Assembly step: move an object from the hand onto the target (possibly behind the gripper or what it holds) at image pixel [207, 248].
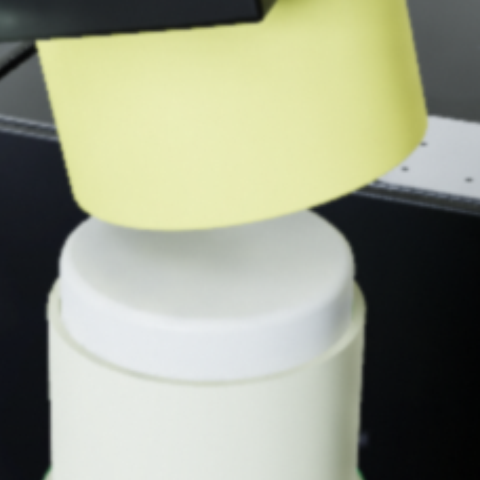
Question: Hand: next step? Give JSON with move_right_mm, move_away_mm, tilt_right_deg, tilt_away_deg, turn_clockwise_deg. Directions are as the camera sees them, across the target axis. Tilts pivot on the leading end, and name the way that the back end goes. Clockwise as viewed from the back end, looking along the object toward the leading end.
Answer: {"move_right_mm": -3.4, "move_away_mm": -4.6, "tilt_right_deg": 13, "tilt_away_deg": -3, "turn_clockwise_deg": 0}
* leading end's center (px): (249, 151)
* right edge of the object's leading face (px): (427, 117)
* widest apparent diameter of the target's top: 297 px
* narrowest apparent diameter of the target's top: 139 px
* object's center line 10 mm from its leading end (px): (225, 41)
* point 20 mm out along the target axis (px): (210, 26)
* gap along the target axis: 7.0 mm
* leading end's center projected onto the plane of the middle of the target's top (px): (247, 224)
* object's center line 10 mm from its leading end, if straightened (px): (252, 41)
